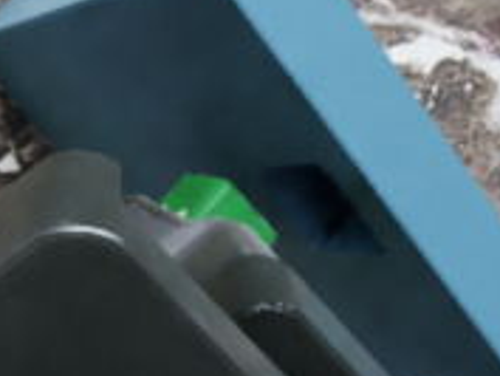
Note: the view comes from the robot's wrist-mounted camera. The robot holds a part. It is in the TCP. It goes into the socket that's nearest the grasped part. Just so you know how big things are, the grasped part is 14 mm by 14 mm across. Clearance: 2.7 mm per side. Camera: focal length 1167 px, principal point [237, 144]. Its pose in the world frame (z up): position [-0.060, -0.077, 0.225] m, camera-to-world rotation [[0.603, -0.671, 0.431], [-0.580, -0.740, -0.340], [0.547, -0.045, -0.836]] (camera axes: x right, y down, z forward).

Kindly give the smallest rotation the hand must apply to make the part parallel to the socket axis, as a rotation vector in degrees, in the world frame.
[0, 8, -3]
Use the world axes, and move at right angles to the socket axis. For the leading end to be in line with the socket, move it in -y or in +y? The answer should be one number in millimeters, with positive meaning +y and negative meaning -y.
-9
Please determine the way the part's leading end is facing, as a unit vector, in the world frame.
[0.99, 0.06, 0.13]
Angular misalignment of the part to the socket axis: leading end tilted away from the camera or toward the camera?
toward
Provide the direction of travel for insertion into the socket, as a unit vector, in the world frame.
[1.00, 0.00, 0.00]
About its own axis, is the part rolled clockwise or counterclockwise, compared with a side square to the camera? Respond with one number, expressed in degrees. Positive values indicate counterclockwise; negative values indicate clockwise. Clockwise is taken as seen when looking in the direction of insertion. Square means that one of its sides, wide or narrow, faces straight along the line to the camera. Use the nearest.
-25
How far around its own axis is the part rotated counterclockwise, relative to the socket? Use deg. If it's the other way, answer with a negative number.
-1
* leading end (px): [233, 202]
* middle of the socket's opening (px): [318, 210]
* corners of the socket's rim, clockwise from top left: [250, 167], [321, 163], [390, 255], [315, 251]
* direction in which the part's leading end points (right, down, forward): [0.63, -0.71, 0.30]
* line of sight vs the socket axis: 64°
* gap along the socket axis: 7 mm
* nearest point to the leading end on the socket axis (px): [291, 242]
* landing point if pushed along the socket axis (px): [260, 171]
